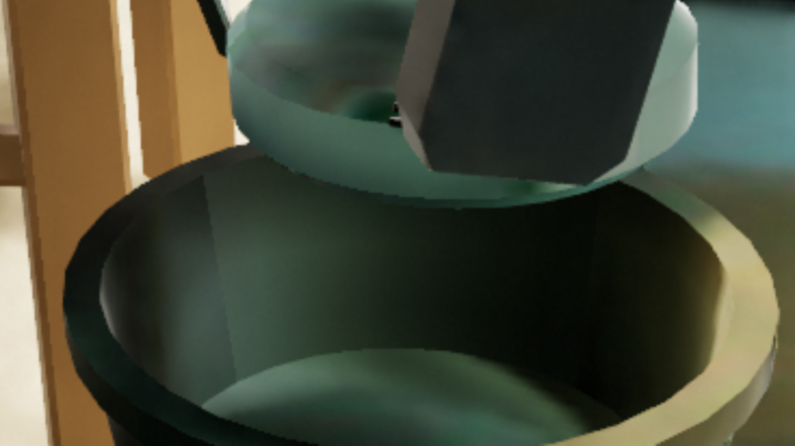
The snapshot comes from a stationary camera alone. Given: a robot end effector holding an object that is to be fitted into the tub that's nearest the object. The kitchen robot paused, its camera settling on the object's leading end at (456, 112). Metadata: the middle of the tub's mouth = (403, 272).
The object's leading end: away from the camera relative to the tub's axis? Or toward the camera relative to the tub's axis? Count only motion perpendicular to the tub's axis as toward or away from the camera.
Toward
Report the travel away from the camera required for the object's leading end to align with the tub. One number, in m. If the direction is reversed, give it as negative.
0.003
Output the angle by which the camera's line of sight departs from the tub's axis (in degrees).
60 degrees
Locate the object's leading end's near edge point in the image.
(461, 217)
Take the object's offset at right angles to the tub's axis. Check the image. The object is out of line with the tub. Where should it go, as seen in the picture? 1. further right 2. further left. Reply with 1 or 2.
2
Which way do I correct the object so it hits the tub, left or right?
left
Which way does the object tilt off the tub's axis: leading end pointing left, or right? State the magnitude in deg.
Right, 1 degree
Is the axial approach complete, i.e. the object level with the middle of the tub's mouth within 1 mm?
No
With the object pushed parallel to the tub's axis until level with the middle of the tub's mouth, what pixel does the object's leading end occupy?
(458, 290)
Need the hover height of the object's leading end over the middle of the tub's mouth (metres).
0.020 m
